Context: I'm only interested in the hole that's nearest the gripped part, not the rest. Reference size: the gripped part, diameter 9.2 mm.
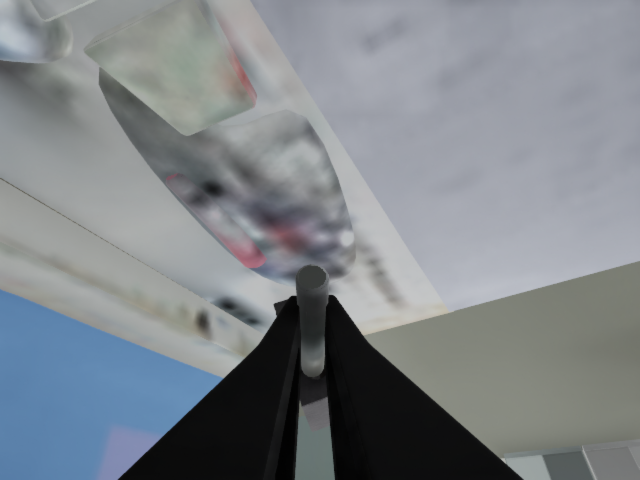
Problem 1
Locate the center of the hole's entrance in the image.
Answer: [316, 366]

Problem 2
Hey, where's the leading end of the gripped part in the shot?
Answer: [312, 366]

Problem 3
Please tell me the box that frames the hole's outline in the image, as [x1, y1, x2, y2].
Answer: [304, 354, 329, 379]

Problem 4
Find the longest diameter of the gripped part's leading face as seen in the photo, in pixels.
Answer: 23 px

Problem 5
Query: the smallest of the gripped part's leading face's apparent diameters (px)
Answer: 22 px

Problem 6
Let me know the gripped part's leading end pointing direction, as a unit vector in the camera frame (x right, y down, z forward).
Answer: [-0.01, 0.64, 0.77]

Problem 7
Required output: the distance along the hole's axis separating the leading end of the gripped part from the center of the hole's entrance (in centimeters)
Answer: 0.06 cm

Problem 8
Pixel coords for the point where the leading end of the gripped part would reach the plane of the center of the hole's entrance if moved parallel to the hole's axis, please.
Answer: [312, 367]

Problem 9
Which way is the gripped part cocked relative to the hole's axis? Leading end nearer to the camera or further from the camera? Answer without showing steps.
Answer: further

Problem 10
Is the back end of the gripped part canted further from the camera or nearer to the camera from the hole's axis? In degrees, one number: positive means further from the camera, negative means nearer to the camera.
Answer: -2

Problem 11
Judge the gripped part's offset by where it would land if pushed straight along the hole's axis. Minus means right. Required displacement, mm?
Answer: -1.5 mm

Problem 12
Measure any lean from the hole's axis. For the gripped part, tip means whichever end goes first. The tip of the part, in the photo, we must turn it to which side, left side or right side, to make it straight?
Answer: right

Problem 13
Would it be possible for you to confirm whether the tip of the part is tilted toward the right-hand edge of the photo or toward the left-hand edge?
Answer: It is tilted toward the left-hand edge.
